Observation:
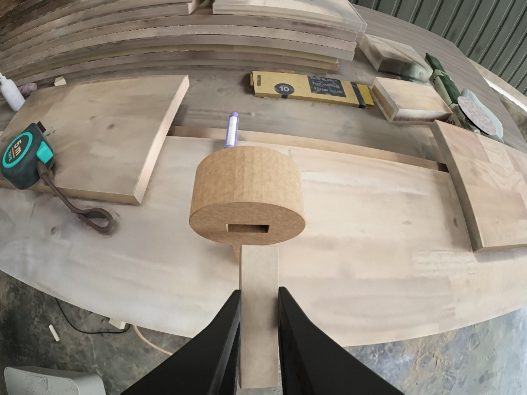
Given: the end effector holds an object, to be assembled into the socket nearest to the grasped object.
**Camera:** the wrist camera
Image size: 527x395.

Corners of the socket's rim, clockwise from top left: (225, 224), (269, 224), (267, 232), (227, 232)
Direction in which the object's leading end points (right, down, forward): [0.00, -0.93, 0.37]
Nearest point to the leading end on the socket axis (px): (247, 245)

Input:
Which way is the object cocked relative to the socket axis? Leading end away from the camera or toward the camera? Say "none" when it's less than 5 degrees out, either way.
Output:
Toward

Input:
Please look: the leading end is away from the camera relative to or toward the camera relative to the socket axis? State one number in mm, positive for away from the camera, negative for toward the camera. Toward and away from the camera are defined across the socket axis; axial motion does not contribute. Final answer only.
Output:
2

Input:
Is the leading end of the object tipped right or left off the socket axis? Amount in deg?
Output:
Right, 1 degree
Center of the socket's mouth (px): (247, 228)

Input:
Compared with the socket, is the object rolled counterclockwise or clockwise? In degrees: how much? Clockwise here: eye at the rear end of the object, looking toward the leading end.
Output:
Clockwise, 8 degrees

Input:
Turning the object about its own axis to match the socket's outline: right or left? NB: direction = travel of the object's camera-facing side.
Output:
Left

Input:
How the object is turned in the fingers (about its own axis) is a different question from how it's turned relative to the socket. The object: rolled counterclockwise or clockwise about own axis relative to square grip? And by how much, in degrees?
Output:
Clockwise, 11 degrees
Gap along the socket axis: 9 mm

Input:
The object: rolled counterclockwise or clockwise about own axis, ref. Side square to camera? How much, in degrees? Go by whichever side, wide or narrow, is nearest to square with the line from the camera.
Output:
Clockwise, 11 degrees
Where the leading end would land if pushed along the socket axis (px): (258, 230)

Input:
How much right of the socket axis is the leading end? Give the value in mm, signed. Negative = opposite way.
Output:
6

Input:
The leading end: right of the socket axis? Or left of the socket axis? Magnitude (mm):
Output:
Right, 6 mm
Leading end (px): (258, 246)
